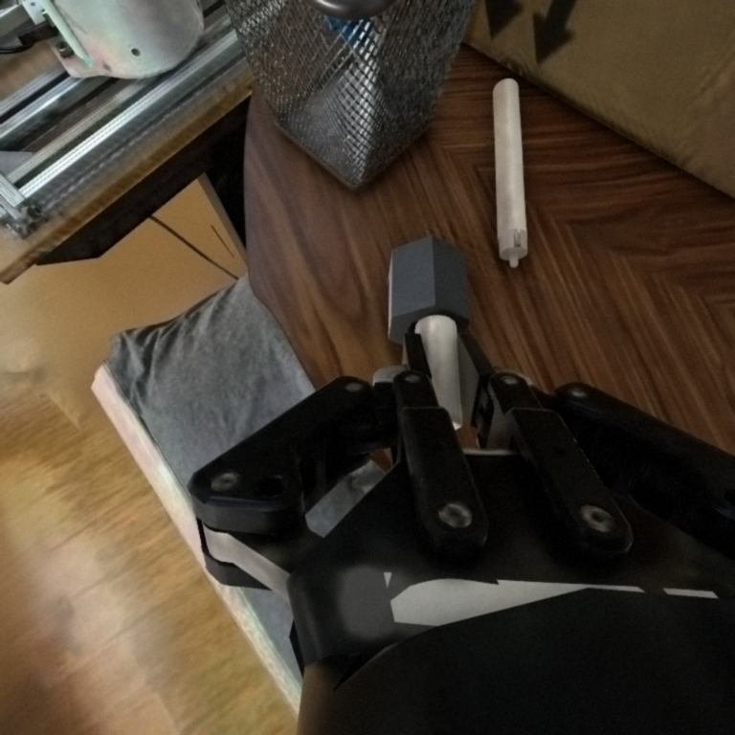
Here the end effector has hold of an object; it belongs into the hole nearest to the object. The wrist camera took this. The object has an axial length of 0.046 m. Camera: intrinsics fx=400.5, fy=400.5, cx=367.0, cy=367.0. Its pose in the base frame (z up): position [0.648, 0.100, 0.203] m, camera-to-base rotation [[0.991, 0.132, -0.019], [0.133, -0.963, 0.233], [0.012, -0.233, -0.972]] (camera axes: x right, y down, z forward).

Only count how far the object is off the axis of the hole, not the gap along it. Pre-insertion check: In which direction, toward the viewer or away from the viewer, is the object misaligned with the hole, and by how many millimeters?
Toward the viewer, 8.6 mm
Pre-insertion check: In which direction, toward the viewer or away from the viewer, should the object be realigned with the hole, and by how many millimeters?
Away from the viewer, 8.6 mm
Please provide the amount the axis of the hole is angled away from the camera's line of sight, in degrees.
57.8 deg
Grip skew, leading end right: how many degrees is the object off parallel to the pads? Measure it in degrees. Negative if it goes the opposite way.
-0.5
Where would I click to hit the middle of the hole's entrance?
[427, 330]
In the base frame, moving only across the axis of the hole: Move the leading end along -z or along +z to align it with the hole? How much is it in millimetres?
-z, 8.8 mm
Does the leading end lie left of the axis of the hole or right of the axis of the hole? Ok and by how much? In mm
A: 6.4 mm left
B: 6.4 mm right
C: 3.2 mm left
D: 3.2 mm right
D
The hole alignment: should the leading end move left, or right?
left
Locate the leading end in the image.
[434, 324]
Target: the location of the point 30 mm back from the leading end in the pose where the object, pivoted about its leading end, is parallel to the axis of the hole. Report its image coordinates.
[437, 386]
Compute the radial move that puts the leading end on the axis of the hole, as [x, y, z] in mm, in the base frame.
[-1.3, -2.2, -8.8]
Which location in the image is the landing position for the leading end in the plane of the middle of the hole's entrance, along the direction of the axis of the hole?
[434, 319]
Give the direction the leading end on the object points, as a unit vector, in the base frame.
[-0.11, 0.98, -0.17]
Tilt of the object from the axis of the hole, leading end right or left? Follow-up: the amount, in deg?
left, 0.2 deg
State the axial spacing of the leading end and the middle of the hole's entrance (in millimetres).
2.2 mm
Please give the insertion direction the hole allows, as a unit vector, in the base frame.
[-0.09, 0.97, -0.23]
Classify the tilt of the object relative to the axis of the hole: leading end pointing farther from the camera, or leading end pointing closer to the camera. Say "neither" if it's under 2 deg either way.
closer
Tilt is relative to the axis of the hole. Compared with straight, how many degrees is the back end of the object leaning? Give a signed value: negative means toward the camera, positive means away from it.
+4.0°
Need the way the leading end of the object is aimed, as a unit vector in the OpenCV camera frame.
[0.02, -0.92, 0.39]
